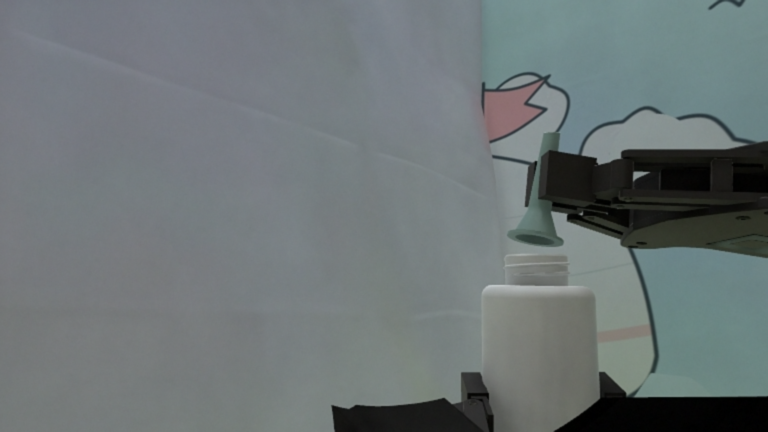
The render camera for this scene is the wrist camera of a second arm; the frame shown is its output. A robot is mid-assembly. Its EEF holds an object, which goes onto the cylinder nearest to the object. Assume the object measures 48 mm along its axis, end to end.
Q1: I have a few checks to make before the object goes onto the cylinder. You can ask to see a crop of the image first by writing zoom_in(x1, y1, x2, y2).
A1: zoom_in(440, 80, 680, 320)
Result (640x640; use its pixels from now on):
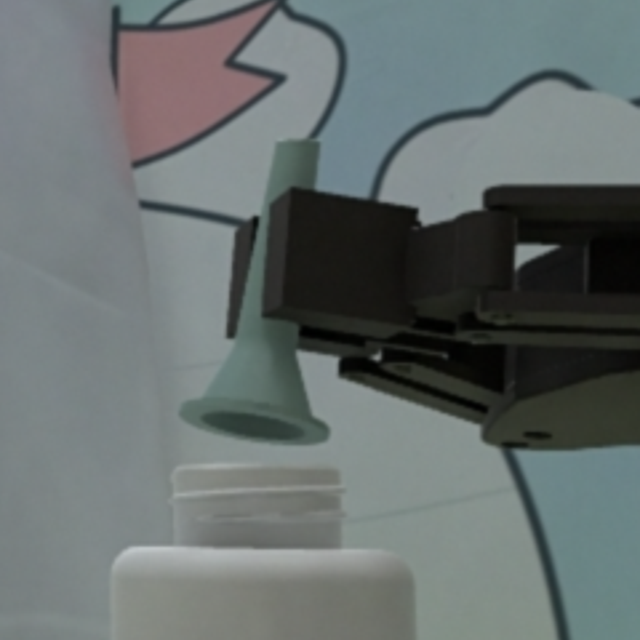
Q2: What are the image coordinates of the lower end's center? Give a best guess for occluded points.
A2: (252, 426)
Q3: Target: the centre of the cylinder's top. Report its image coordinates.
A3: (254, 466)
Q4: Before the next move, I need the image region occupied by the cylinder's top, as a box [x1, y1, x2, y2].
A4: [173, 461, 340, 470]
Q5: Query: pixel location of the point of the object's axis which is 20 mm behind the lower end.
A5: (272, 299)
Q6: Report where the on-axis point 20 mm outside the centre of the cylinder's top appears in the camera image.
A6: (249, 332)
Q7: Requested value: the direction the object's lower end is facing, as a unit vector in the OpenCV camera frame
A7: [-0.22, 0.95, -0.21]
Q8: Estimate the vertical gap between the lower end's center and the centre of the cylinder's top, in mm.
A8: 6
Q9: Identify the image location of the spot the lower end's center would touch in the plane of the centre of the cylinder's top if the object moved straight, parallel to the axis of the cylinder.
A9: (254, 465)
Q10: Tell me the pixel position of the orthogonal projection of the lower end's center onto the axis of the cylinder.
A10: (253, 426)
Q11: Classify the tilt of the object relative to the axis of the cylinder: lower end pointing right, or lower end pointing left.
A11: left
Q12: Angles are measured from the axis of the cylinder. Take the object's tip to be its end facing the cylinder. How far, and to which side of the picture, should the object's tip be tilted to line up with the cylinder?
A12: 10.7° to the right
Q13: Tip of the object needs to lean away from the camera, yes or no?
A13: Yes
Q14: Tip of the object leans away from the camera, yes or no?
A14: No
